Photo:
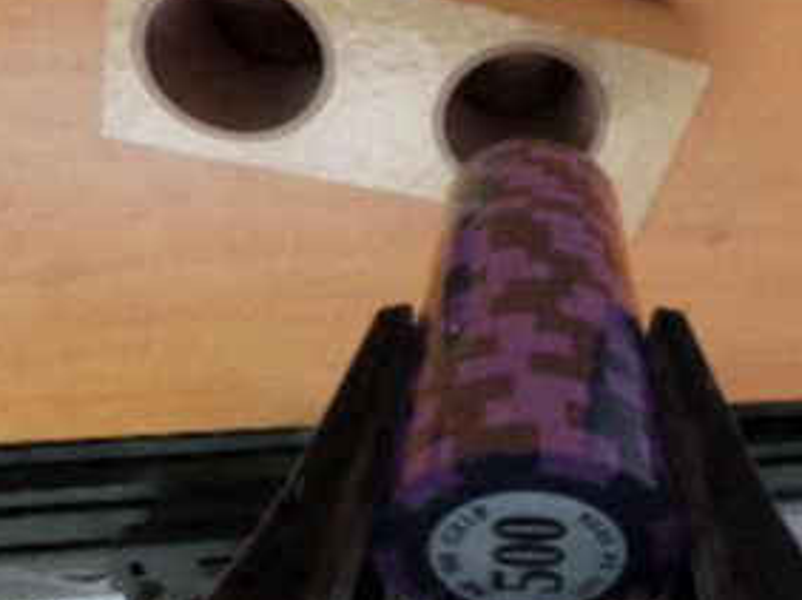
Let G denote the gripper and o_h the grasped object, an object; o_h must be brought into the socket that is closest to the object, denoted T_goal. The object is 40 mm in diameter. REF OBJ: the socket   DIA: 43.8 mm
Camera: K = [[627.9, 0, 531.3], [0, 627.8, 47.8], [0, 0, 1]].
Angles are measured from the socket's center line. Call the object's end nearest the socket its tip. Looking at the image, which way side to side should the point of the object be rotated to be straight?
Left
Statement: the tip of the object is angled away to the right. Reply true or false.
true
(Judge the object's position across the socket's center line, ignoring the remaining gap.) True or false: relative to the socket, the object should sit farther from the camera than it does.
False
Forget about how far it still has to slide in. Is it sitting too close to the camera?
No
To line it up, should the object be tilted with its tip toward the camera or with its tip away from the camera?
Tilt it 2° with its tip toward the camera.
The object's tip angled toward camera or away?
away
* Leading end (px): (531, 214)
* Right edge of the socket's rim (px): (598, 112)
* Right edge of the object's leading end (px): (619, 206)
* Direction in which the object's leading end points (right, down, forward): [0.01, -0.39, 0.92]
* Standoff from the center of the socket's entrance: 37 mm
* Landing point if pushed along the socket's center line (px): (520, 128)
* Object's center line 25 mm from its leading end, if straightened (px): (543, 299)
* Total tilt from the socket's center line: 6°
